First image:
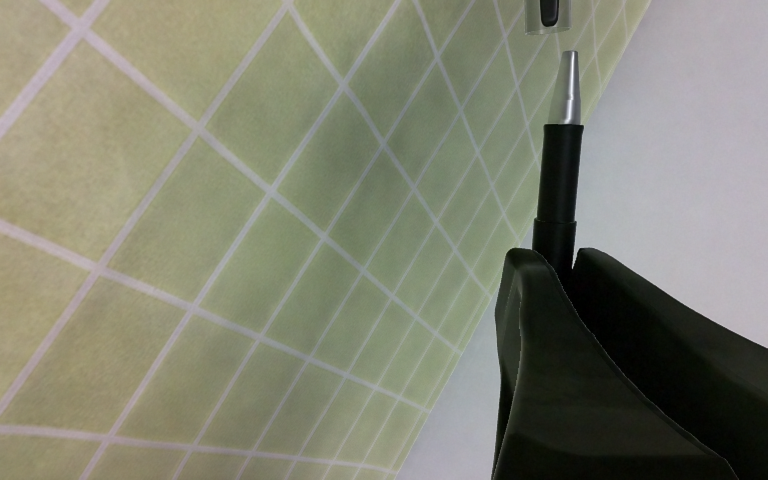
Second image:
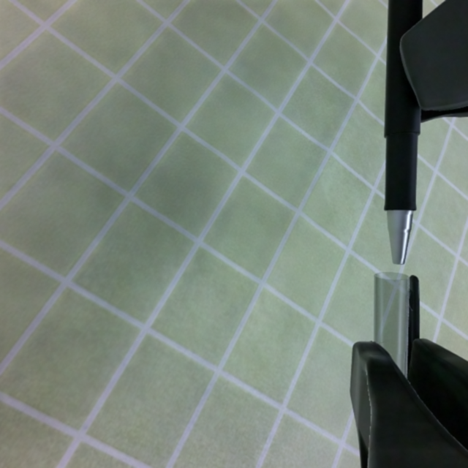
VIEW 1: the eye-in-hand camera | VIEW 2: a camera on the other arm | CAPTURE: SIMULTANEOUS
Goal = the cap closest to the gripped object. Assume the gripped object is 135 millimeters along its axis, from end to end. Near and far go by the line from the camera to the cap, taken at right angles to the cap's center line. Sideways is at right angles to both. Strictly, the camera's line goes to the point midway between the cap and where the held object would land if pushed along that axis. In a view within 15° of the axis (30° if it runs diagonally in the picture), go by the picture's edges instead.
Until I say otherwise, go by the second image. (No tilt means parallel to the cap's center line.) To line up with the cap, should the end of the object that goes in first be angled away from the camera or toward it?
away

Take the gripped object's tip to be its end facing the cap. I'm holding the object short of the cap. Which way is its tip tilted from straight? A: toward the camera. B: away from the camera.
A

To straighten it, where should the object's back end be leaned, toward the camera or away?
It should be leaned toward the camera.

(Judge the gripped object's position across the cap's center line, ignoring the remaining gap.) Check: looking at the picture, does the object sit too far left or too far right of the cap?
Too far right

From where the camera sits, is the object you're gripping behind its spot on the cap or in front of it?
In front
